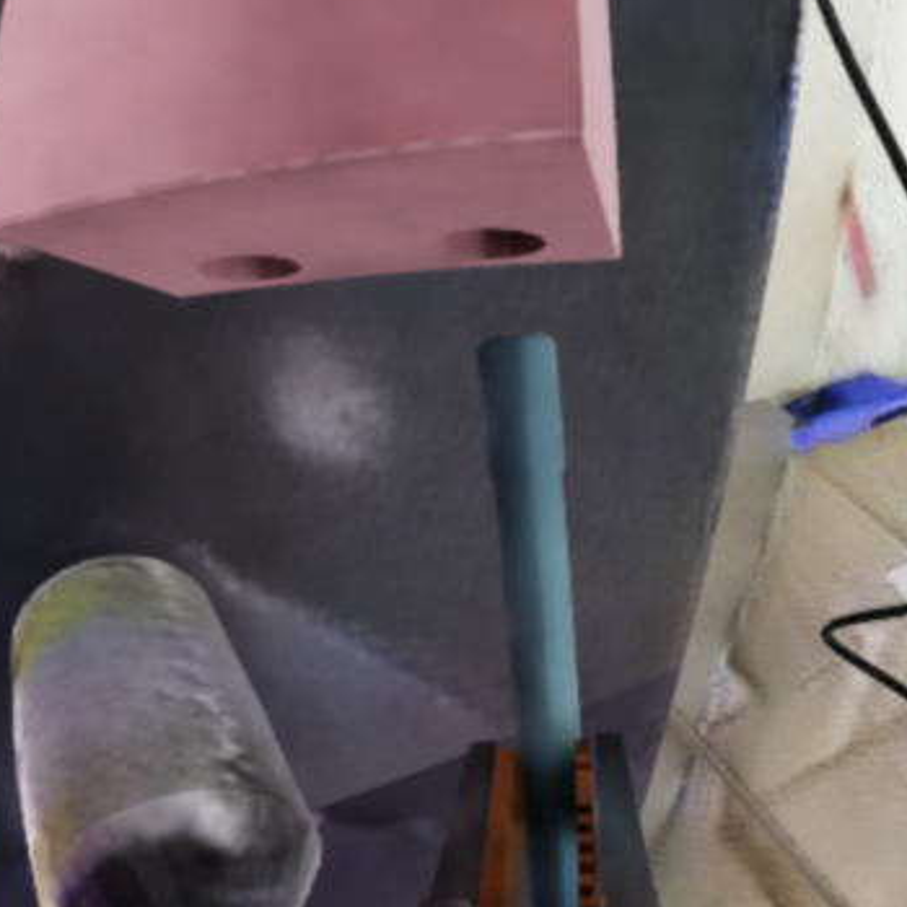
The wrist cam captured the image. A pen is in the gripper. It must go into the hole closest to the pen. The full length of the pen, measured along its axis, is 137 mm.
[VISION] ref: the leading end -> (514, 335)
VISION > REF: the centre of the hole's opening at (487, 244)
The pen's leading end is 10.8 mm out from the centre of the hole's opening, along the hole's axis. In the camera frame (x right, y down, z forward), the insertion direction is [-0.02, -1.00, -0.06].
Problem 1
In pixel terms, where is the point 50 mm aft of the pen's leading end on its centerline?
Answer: (543, 672)
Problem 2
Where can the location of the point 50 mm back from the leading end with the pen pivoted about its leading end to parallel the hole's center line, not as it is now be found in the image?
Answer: (520, 688)
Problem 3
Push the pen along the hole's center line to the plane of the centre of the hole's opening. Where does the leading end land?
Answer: (513, 260)
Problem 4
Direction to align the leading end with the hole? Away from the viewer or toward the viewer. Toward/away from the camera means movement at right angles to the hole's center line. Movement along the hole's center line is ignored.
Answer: toward
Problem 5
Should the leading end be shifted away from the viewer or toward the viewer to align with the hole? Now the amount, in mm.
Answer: toward, 9.0 mm
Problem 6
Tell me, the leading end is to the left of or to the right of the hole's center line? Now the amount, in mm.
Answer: right, 3.5 mm
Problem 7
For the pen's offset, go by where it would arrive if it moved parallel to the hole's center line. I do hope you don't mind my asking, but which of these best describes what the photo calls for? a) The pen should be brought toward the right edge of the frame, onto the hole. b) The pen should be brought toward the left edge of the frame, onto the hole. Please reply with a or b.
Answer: b
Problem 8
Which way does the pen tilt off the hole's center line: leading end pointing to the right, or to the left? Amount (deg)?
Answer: left, 4.2°
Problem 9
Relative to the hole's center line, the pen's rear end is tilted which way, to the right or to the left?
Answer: right
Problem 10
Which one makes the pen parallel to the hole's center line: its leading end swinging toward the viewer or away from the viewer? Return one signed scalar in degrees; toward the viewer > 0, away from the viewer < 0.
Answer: -8.9
